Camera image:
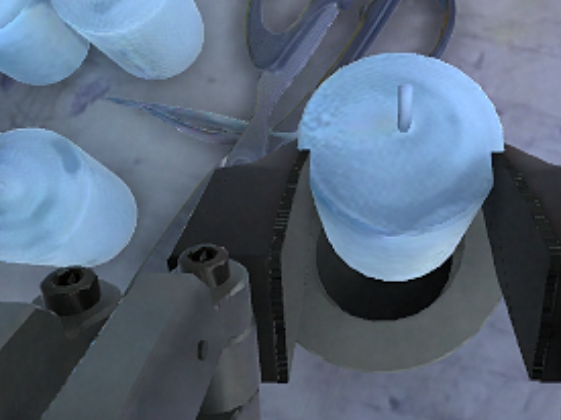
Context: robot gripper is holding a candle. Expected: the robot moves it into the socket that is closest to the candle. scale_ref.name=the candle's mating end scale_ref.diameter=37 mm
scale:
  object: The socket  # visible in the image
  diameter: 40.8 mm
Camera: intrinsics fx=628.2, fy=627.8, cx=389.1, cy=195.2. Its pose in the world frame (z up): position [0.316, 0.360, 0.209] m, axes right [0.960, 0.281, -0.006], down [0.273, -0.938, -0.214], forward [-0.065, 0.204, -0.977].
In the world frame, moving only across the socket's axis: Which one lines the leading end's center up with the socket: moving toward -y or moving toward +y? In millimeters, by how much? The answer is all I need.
5 mm -y
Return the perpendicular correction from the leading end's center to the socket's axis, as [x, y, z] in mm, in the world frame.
[-1.5, -5.1, 0.0]
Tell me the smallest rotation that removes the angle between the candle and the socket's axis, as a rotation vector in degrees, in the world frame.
[11, 1, 0]
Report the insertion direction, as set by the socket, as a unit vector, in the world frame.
[0.00, 0.00, -1.00]
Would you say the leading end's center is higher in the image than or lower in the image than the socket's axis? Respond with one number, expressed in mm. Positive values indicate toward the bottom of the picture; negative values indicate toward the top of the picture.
-4
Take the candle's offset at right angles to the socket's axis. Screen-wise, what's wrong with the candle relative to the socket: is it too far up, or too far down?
It's too far up on the screen.
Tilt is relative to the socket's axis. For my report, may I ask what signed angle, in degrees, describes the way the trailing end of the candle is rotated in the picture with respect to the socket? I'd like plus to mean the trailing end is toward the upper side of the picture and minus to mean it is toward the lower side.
+11°
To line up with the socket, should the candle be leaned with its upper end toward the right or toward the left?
Its upper end should be leaned toward the left.
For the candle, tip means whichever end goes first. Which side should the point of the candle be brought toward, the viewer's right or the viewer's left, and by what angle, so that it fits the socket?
The viewer's right, 2°
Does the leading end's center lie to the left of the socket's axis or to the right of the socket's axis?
right
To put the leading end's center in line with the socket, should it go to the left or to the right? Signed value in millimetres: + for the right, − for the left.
-3
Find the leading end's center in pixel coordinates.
(393, 216)
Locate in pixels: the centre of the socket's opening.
(382, 237)
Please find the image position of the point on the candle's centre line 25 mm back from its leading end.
(397, 172)
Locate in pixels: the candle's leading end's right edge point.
(461, 217)
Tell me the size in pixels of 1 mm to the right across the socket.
4.0
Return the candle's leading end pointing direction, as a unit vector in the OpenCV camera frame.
[-0.03, 0.39, 0.92]
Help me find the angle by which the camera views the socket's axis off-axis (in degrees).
9
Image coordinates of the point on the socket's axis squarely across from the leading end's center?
(381, 234)
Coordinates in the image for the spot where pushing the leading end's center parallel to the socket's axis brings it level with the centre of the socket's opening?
(393, 219)
